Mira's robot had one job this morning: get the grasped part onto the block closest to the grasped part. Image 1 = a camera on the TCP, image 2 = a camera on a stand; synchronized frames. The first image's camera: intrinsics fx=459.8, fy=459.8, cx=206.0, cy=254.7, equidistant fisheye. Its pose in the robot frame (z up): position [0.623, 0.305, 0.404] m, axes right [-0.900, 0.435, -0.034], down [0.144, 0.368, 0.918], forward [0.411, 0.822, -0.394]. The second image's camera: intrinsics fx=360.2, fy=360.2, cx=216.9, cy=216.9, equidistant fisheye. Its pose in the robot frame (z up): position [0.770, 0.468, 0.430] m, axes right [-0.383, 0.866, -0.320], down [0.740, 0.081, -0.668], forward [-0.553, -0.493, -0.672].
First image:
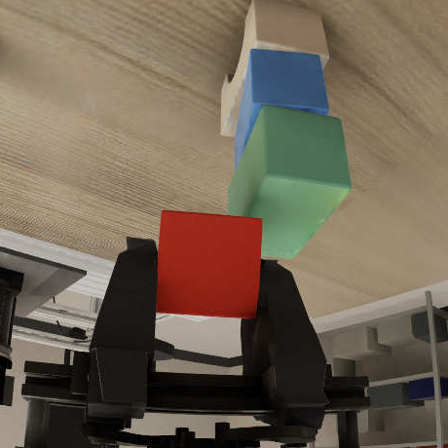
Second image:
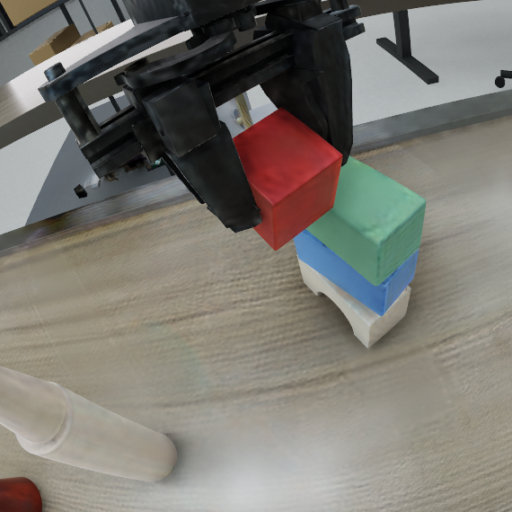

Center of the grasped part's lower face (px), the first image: (206, 222)
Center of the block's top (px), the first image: (282, 225)
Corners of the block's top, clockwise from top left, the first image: (265, 176), (355, 190), (294, 260), (225, 253)
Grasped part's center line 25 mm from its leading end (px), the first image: (201, 300)
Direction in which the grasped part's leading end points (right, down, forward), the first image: [0.06, -0.99, 0.13]
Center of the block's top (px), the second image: (349, 184)
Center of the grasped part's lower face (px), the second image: (281, 202)
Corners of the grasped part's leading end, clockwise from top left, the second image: (226, 200), (283, 160), (336, 205), (276, 253)
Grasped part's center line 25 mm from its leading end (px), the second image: (279, 159)
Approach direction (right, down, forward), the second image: [0.32, 0.67, 0.67]
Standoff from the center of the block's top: 6.2 mm
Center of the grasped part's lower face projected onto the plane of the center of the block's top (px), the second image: (284, 214)
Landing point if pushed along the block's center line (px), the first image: (207, 206)
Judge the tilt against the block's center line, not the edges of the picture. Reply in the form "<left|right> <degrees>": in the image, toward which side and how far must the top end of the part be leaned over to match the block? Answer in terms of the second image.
left 10
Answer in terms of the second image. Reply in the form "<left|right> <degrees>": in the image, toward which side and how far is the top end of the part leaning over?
right 10
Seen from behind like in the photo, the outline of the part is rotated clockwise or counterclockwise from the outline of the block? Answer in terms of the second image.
counterclockwise
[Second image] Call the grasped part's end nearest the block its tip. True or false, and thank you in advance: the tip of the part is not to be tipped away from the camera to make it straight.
True
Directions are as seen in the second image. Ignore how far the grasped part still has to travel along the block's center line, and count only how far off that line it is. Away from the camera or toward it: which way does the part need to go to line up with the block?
away
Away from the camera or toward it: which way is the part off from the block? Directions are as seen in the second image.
toward
